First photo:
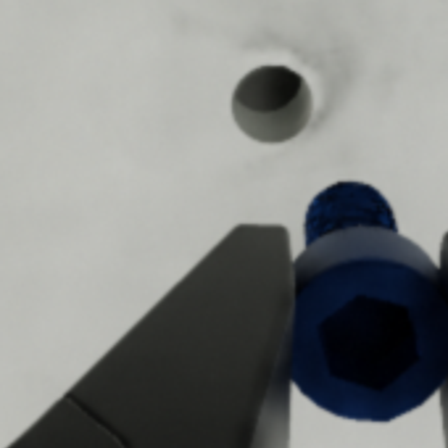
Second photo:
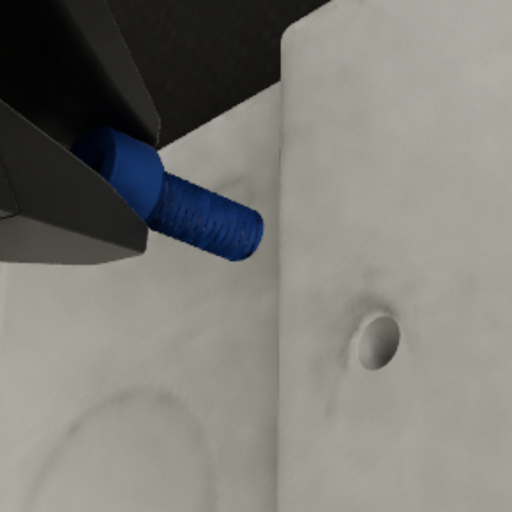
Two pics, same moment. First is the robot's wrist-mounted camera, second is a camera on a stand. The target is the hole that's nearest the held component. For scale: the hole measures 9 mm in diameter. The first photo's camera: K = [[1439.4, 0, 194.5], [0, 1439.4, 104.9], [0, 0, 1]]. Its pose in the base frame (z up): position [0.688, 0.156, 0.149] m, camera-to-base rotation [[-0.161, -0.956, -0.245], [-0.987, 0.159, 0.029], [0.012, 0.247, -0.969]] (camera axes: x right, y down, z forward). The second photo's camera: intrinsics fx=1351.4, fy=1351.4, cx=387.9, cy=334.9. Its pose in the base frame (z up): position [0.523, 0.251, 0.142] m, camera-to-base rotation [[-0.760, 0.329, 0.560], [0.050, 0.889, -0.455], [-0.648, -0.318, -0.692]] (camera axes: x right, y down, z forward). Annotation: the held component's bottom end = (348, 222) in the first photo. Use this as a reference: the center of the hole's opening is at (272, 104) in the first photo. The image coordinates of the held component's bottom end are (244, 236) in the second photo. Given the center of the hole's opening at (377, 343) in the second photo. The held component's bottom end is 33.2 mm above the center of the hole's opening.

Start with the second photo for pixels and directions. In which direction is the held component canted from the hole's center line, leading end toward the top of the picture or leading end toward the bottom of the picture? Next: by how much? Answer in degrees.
4° up
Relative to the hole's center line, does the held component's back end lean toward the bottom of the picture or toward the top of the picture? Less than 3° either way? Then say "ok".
down
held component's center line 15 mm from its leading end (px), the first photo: (358, 279)
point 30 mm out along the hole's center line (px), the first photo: (293, 184)
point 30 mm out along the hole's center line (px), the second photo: (243, 278)
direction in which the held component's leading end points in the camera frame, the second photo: [0.66, 0.26, 0.70]
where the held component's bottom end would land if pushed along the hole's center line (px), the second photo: (392, 312)
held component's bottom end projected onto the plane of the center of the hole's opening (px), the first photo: (315, 127)
